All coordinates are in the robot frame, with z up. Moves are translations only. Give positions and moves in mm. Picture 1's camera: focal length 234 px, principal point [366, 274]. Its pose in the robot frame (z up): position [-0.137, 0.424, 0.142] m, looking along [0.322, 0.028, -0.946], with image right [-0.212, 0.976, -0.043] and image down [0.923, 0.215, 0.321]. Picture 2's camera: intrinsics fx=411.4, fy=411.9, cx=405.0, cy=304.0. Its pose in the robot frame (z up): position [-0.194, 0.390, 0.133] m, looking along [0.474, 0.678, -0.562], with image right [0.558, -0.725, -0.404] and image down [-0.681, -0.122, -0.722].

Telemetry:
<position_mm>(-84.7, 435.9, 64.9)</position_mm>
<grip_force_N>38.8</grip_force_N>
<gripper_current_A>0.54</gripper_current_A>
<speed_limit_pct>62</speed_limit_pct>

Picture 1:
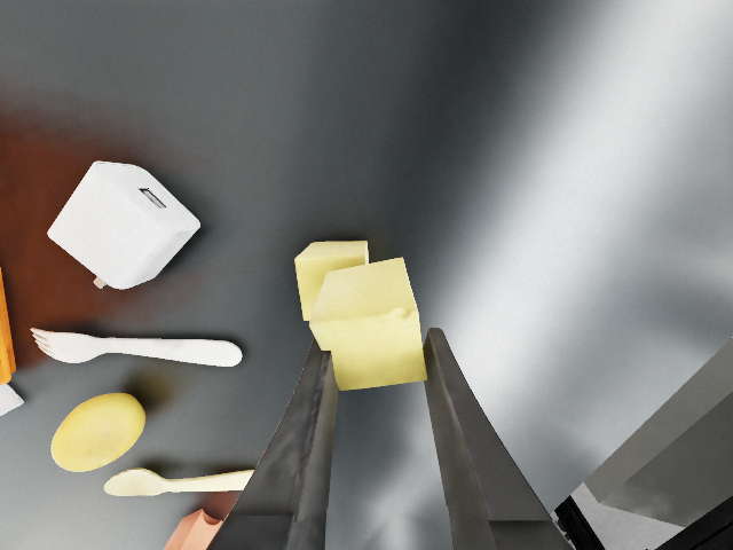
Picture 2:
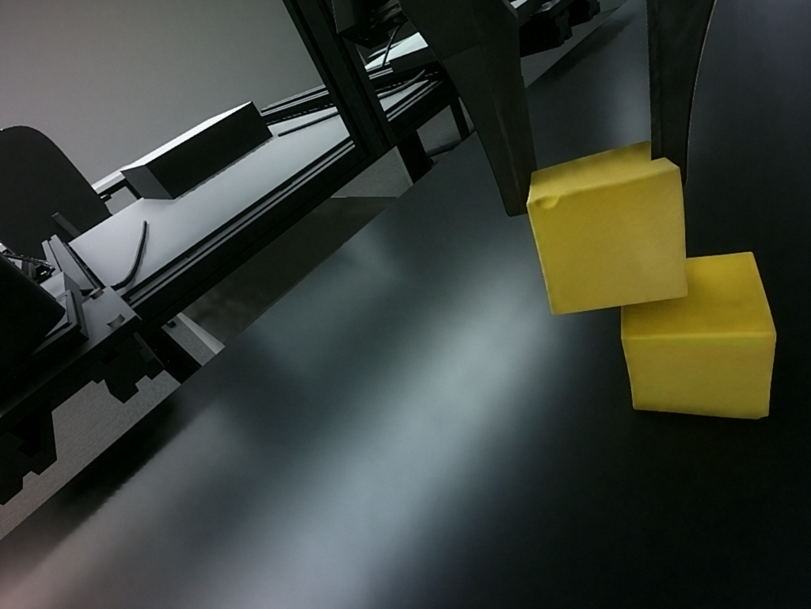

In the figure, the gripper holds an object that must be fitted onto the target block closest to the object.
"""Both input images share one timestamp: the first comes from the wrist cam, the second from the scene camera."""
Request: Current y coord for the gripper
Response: 435.9
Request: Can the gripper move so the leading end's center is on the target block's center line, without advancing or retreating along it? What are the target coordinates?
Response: (-79.7, 416.3, 64.9)
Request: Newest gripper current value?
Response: 0.54 A
